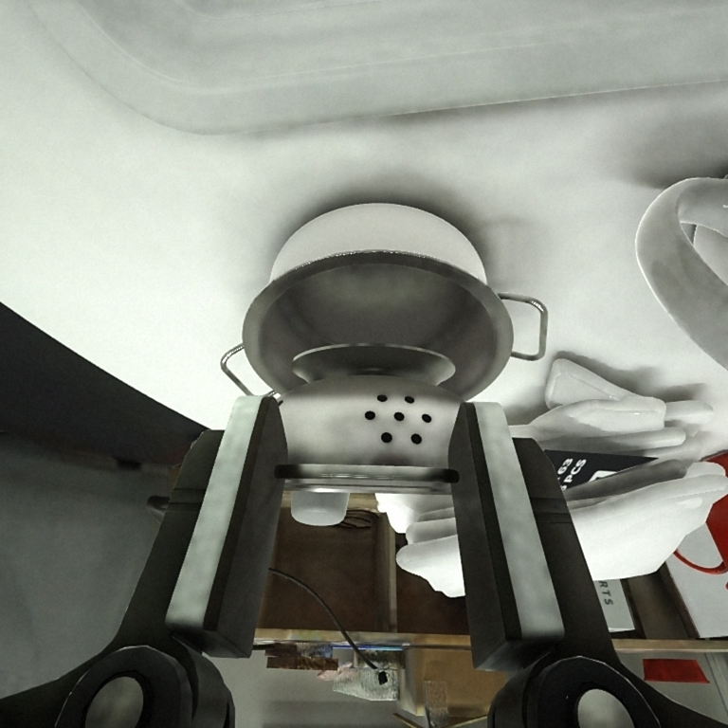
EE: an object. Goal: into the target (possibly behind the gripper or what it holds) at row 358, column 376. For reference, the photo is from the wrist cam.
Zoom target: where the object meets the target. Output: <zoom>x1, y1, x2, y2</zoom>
<zoom>220, 100, 650, 530</zoom>
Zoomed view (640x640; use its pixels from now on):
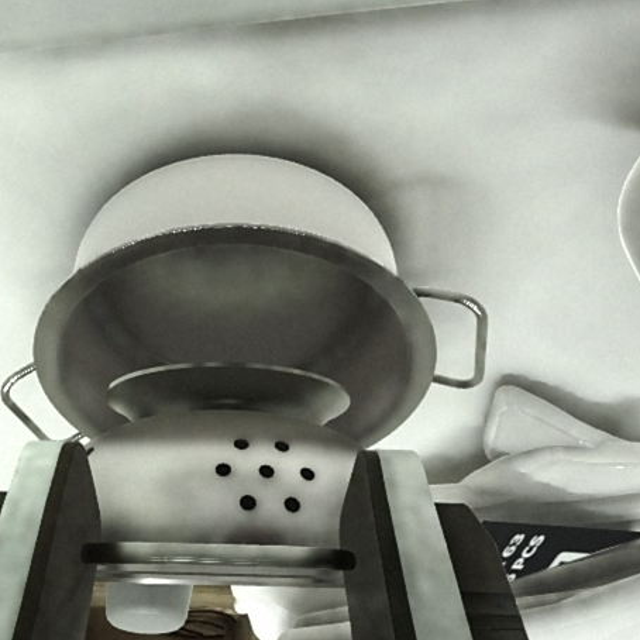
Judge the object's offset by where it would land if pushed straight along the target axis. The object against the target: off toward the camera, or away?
toward the camera
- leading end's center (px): [227, 401]
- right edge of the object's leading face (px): [347, 403]
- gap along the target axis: 11.2 mm
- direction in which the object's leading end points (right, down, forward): [0.02, -0.96, 0.28]
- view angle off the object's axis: 74.4 degrees
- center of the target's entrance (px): [232, 385]
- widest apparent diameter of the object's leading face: 243 px
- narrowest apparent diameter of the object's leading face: 67 px
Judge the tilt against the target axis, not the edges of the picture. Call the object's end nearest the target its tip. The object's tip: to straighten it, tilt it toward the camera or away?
Away, by 20.2°.
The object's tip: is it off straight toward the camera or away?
Toward, by 20.2°.
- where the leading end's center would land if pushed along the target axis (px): [227, 364]
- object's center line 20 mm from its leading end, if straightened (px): [225, 476]
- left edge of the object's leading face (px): [107, 399]
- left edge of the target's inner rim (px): [56, 382]
